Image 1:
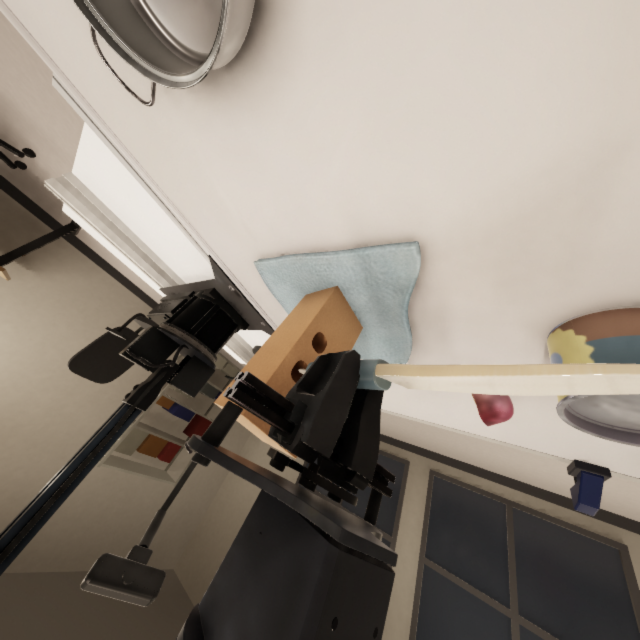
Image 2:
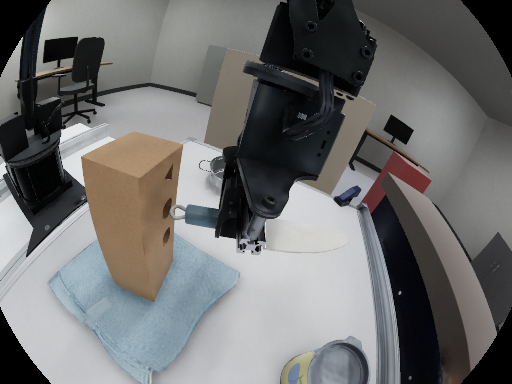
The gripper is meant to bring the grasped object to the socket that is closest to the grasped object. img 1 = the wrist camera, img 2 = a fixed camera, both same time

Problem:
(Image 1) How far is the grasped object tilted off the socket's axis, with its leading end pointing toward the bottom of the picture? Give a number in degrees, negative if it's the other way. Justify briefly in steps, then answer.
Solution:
Leading end at [302, 372]
50 mm back along its center line: [353, 372]
If it were straight, that would be at [361, 378]
The difference has a component of 4.6 px toward the top of the picture
At about 1.88 px/mm, that's 4.6 / 1.88 = 2.4 mm
Its back end leans asin(2.4 / 50) = 3° that way, so its leading end points toward the bottom of the picture
So: 3

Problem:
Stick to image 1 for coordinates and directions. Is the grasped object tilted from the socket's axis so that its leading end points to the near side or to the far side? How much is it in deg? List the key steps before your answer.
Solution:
Leading end at [302, 372]
50 mm back along its center line: [353, 372]
If it were straight, that would be at [361, 378]
The difference has a component of 7.9 px to the near side
At about 1.05 px/mm, that's 7.9 / 1.05 = 7.5 mm
Its back end leans asin(7.5 / 50) = 9° that way, so its leading end points to the far side
So: 9° to the far side
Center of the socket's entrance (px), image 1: [300, 372]
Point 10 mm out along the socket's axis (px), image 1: [310, 373]
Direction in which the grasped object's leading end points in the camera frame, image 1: [-0.61, 0.19, 0.77]
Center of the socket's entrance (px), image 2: [167, 209]
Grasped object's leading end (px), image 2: [169, 210]
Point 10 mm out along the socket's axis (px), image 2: [179, 213]
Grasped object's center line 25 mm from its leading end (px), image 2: [202, 216]
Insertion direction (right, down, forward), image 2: [-0.95, -0.29, -0.10]
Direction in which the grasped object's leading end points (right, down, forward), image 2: [-0.96, -0.18, -0.21]
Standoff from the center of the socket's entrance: 2.1 mm
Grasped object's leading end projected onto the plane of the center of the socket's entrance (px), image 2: [167, 209]
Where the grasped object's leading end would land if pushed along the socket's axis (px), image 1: [300, 372]

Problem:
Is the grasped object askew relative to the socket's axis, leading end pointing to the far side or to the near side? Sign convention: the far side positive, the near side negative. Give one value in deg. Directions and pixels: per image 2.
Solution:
-5

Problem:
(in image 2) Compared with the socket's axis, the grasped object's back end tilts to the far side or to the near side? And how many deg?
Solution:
5° to the far side
